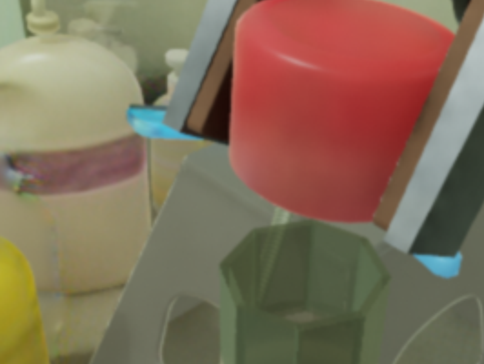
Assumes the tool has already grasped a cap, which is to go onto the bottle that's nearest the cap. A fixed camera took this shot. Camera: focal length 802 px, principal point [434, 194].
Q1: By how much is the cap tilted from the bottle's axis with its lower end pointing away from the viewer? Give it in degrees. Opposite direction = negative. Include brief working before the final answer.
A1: If it were straight, the cap would be seen about 56° from end-on
It's seen about 60° from end-on
Its top leans 60 - 56 = 4° away from the viewer, so its lower end points toward the viewer
Answer: -4
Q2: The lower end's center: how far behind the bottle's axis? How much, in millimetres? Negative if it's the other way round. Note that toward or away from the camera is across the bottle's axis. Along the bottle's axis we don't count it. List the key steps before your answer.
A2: Lower end at [336, 171], bottle at [306, 269]
Gap along the axis ≈ 14.8 mm
Pushed straight on, it lands at [328, 248]
Its miss has a component of 22.4 px away from the viewer
Scale that way ≈ 4.1 px/mm
Offset = 22.4 / 4.1 = 5.5 mm
Answer: +5.5
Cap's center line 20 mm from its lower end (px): [353, 45]
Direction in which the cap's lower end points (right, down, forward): [-0.17, 0.85, 0.50]
